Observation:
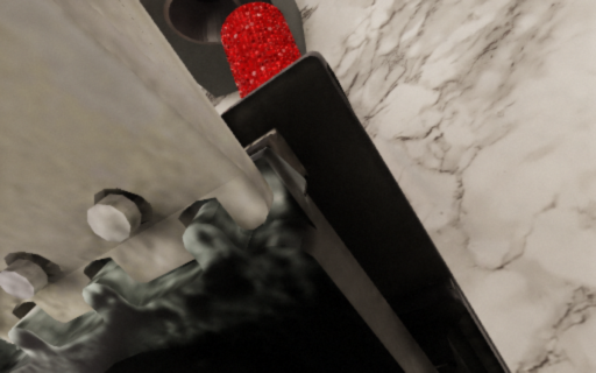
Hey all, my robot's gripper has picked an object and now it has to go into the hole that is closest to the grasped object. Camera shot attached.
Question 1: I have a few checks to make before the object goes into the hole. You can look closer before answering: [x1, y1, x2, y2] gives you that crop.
[90, 0, 370, 280]
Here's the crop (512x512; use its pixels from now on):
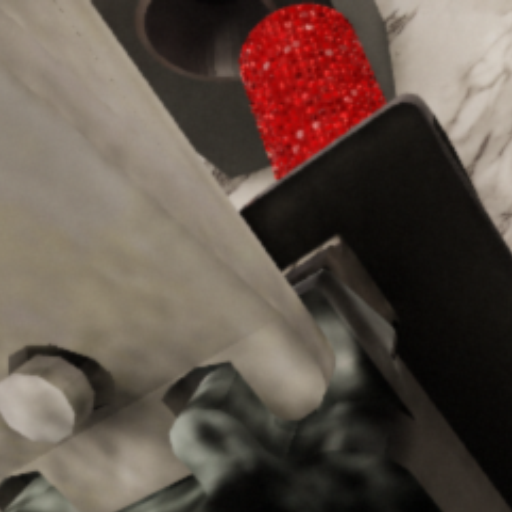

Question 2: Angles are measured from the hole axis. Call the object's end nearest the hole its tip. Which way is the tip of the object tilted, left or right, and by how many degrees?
Left, 12 degrees

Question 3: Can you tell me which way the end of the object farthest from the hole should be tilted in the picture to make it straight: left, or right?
Left

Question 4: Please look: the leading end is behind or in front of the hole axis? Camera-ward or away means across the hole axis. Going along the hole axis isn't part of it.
In front

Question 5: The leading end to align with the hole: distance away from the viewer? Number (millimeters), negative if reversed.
5

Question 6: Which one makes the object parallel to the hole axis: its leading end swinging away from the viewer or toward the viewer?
Toward

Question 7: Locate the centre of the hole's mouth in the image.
(213, 33)

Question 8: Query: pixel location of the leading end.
(296, 52)

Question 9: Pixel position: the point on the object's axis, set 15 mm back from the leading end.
(310, 88)

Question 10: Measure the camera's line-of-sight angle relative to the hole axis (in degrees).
49°

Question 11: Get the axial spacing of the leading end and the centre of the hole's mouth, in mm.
12 mm

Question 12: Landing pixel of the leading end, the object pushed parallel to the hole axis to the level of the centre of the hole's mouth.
(293, 21)
